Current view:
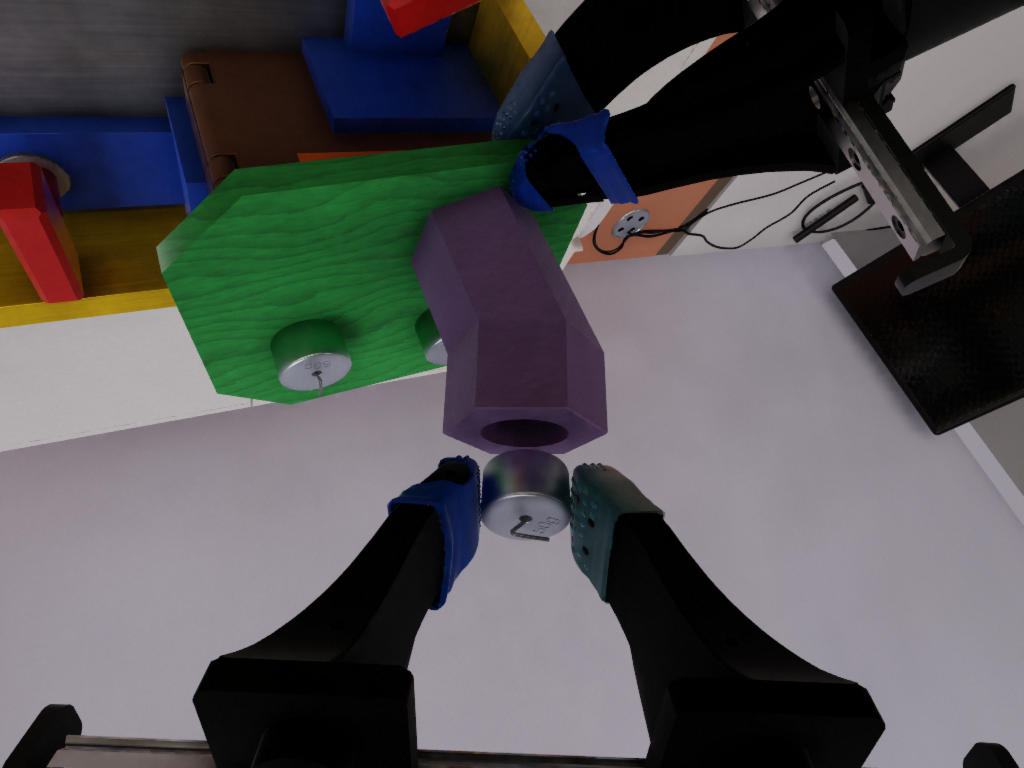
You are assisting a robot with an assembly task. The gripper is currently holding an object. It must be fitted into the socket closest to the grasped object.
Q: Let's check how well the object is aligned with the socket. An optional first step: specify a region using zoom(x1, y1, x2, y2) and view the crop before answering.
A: zoom(420, 400, 620, 600)
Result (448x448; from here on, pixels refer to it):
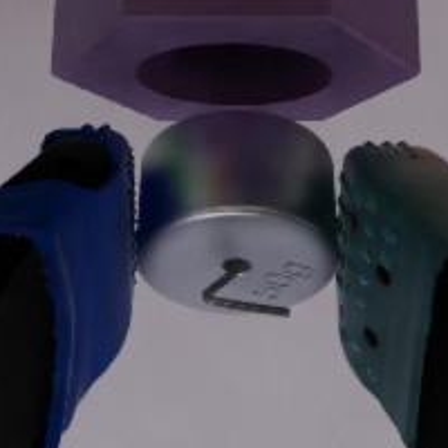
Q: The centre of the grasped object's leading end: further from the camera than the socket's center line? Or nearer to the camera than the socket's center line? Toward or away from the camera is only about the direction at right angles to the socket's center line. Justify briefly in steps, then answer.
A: Leading end at (237, 165), socket at (233, 76)
Gap along the axis ≈ 10.4 mm
Pushed straight in, it lands at (237, 87)
Its miss has a component of 11.0 px further from the camera
Scale that way ≈ 2.38 px/mm
Offset = 11.0 / 2.38 = 4.6 mm
So: further
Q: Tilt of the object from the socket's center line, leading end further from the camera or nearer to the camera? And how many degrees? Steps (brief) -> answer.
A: If it were straight, the object would be seen about 76° from end-on
It's seen about 55° from end-on
Its rear end leans 76 - 55 = 21° nearer to the camera, so its leading end points further from the camera
So: further, 21 degrees
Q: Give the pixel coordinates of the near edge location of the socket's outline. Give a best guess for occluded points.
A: (234, 43)
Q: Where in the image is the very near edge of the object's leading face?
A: (237, 106)
